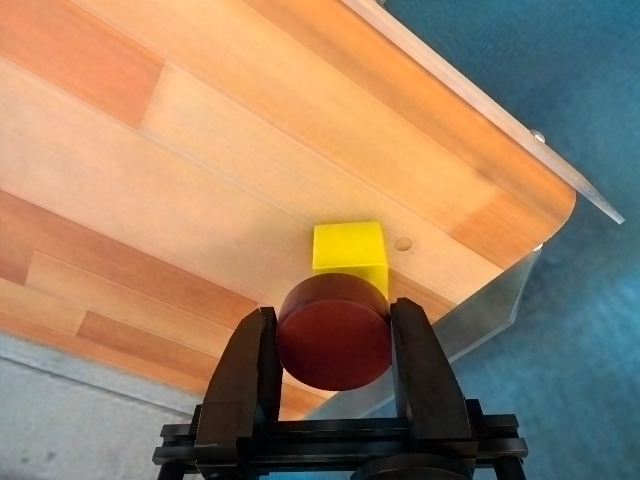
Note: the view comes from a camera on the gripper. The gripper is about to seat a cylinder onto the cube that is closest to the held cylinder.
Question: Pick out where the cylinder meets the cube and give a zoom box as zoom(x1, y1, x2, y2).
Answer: zoom(240, 250, 420, 430)
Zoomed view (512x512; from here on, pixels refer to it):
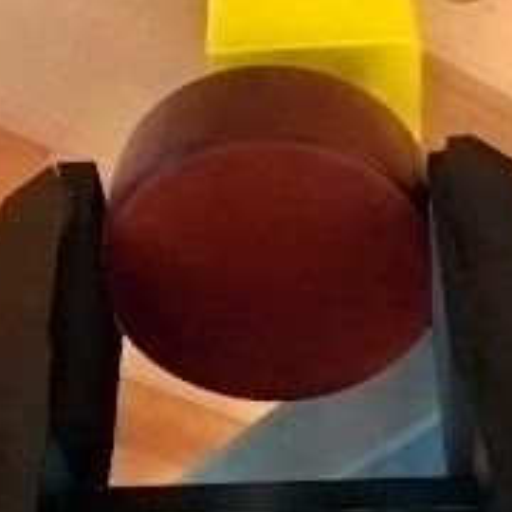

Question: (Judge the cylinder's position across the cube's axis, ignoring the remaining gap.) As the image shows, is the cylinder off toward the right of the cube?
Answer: No

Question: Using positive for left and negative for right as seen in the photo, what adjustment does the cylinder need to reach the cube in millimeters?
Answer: -6.8 mm

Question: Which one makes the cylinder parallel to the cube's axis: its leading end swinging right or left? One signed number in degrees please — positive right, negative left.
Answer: -0.9

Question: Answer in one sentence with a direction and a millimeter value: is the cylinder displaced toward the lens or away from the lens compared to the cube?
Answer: It is displaced 2.1 mm toward the lens.

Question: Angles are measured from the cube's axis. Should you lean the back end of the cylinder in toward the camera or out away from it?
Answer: away

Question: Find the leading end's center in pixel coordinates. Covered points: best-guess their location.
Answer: (271, 195)

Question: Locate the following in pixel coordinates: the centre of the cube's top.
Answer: (318, 121)

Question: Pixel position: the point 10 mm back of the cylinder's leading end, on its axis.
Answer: (270, 244)

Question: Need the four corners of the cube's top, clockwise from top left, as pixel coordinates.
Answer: (206, 54), (423, 43), (419, 182), (225, 191)

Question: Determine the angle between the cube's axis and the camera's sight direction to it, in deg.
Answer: 47.0

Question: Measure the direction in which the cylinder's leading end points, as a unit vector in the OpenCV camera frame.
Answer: [0.05, -0.44, 0.90]

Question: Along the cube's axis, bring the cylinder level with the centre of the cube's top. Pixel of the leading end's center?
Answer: (270, 113)
